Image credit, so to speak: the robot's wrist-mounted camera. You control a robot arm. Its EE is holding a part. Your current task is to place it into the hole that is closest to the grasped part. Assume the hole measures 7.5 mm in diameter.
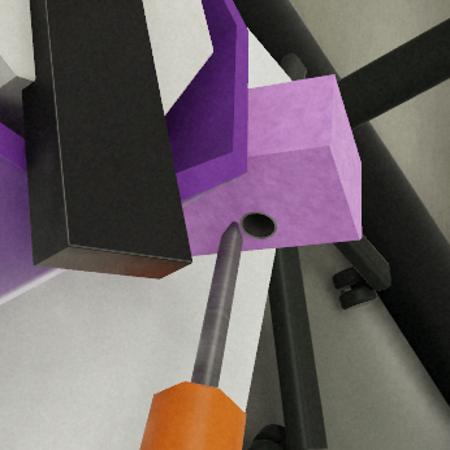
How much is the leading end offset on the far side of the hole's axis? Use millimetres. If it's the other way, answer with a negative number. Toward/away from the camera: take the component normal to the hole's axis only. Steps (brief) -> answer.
Leading end at [234, 223], hole at [258, 225]
Gap along the axis ≈ 2.5 mm
Pushed straight in, it lands at [236, 215]
Its miss has a component of 5.4 px towards the camera
Scale that way ≈ 3.16 px/mm
Offset = 5.4 / 3.16 = 1.7 mm
Answer: -1.7
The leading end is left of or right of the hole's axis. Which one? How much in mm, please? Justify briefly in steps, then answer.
Leading end at [234, 223], hole at [258, 225]
Gap along the axis ≈ 2.5 mm
Pushed straight in, it lands at [236, 215]
Its miss has a component of 23.4 px left
Scale that way ≈ 4.4 px/mm
Offset = 23.4 / 4.4 = 5.3 mm
Answer: Left, 5.3 mm
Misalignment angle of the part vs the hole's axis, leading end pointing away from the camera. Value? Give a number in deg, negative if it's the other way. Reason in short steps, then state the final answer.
Leading end at [234, 223]
30 mm back along its center line: [213, 336]
If it were straight, that would be at [212, 341]
The difference has a component of 4.6 px towards the camera
At about 3.39 px/mm, that's 4.6 / 3.39 = 1.4 mm
Its back end leans asin(1.4 / 30) = 3° that way, so its leading end points away from the camera
Answer: 3
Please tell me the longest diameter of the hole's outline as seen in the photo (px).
33 px
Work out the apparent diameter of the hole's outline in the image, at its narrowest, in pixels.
23 px
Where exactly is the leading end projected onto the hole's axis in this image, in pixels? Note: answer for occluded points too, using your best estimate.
[257, 233]
